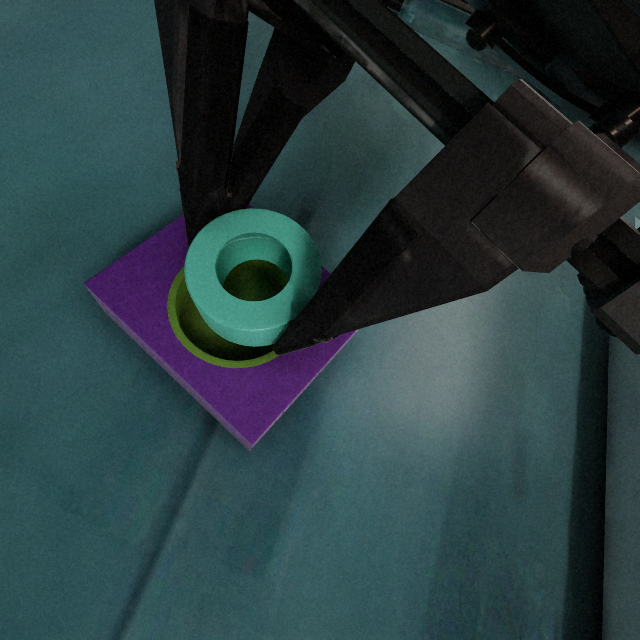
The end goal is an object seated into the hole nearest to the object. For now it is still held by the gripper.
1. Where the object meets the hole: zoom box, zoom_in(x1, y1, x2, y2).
zoom_in(130, 130, 390, 390)
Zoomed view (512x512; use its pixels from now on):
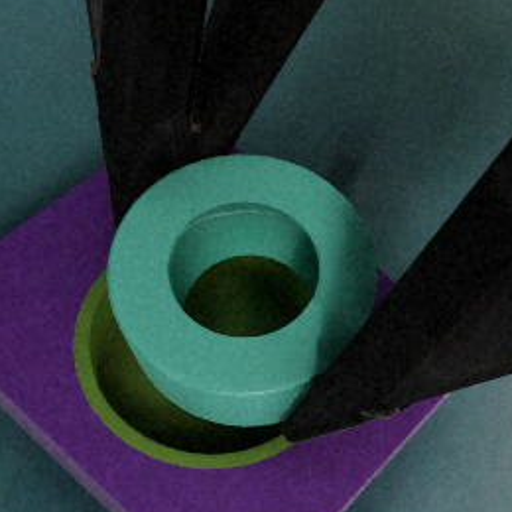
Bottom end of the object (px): [249, 313]
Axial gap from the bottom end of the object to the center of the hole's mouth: 6.1 mm
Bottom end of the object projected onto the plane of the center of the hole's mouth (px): [248, 328]
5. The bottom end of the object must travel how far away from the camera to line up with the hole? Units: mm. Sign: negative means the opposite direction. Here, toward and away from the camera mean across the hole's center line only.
-3.1
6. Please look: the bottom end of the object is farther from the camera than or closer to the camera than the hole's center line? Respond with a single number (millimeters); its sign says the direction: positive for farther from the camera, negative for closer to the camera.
+3.1
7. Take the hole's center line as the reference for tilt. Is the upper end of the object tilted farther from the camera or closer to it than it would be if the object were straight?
closer
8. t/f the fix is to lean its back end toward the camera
false
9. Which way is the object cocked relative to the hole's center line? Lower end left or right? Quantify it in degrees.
5° right
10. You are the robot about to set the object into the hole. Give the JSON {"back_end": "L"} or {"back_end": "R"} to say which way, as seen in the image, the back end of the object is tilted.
{"back_end": "L"}
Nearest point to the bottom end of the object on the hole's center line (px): [214, 326]
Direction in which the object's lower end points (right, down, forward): [-0.11, 0.31, 0.94]
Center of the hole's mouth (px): [214, 340]
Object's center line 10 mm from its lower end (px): [247, 291]
